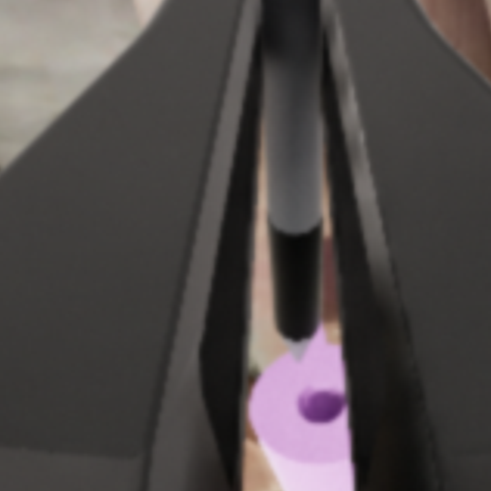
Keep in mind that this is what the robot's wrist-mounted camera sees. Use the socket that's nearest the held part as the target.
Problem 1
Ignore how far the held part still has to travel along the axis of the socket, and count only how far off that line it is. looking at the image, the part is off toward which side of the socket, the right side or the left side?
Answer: the left side
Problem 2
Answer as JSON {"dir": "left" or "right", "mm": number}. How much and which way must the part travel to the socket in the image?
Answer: {"dir": "right", "mm": 1.5}
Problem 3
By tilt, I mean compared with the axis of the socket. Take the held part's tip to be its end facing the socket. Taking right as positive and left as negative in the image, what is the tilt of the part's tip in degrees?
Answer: -7°
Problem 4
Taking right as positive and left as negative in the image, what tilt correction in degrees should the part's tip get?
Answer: 7°
